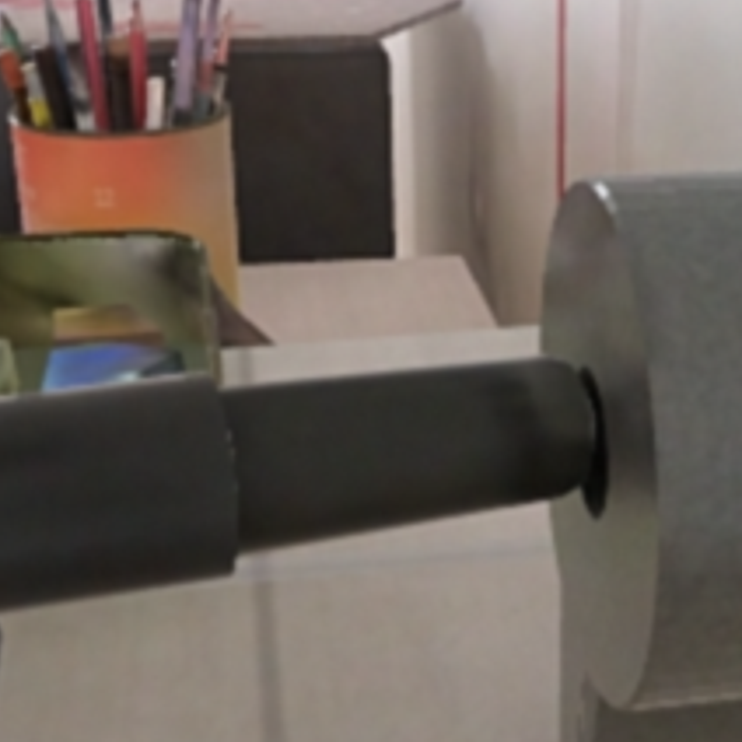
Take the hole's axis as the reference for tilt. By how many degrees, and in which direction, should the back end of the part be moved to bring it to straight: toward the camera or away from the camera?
12°, away from the camera
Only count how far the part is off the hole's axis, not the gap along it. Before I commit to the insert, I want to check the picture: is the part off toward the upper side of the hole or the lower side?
It's off toward the upper side in the picture.
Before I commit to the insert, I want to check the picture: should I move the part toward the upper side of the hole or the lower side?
Move it toward the lower side in the picture.
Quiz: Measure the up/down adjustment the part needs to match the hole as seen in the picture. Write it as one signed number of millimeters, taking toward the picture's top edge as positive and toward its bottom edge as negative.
-1.9 mm
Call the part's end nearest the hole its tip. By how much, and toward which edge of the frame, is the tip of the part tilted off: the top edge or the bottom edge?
4° toward the top edge
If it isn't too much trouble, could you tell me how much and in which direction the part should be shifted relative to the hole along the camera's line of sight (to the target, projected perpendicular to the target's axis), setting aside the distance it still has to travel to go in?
3.0 mm away from the camera
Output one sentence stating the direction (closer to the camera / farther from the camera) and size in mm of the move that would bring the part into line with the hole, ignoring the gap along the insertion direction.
Move it 3.0 mm farther from the camera.
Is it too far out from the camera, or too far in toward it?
Too far in toward the camera, 3.0 mm.
